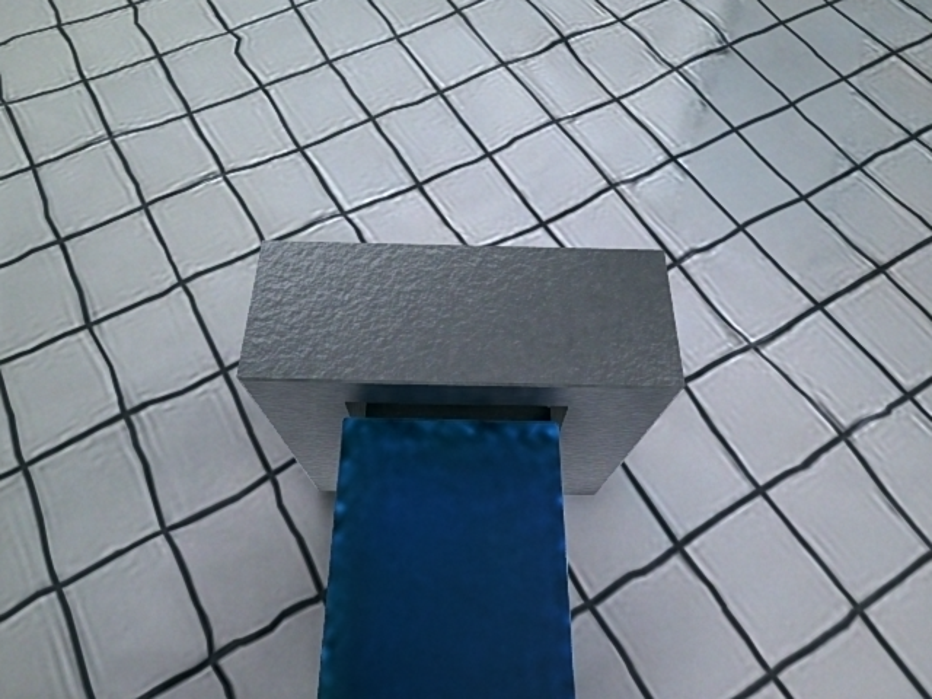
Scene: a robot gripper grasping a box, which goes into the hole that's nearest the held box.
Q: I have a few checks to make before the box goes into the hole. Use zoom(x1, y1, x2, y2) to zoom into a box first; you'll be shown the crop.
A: zoom(190, 229, 660, 699)
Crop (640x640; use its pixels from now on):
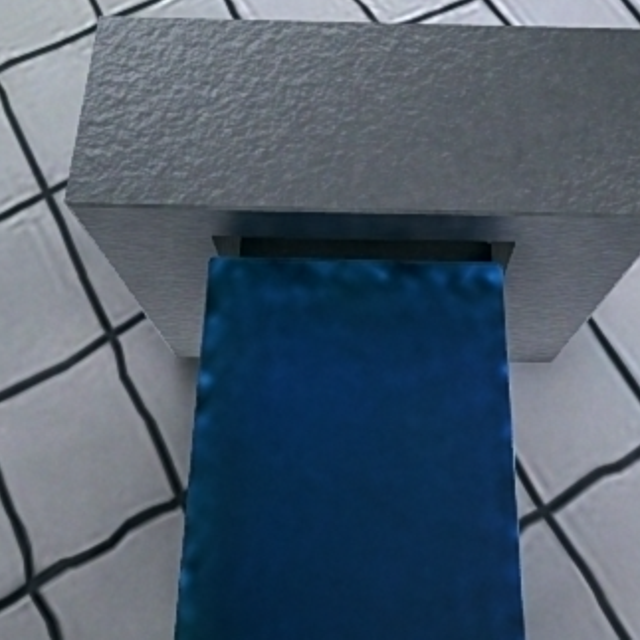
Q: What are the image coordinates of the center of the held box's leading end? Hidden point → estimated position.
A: [357, 285]
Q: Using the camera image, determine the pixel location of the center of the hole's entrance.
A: [366, 272]
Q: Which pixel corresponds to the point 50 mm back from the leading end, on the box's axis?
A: [354, 562]
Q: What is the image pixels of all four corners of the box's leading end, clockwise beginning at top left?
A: [208, 253], [508, 258], [480, 312], [230, 309]
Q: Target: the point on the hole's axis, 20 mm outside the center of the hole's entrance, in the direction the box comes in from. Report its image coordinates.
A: [364, 375]
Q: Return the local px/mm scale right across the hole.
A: 5.1
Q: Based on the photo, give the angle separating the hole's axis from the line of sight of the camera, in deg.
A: 70°
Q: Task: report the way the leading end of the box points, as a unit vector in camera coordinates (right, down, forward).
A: [0.00, -0.90, 0.44]
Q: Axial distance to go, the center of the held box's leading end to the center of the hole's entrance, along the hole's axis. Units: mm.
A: 1.3 mm
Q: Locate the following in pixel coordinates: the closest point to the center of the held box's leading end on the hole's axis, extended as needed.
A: [366, 279]
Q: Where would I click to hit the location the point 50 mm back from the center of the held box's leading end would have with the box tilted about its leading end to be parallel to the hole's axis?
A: [351, 562]
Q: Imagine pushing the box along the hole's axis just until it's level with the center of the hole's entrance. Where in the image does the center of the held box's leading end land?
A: [357, 279]
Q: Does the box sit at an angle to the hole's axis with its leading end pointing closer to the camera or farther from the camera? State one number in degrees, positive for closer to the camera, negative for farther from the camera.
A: +1
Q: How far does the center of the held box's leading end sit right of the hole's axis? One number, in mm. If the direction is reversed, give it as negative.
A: -1.6
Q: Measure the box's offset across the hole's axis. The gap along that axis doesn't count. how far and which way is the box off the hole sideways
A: 1.6 mm left
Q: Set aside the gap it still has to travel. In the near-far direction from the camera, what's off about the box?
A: It's too far from the camera.
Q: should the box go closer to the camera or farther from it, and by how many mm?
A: closer to the camera, 4.1 mm
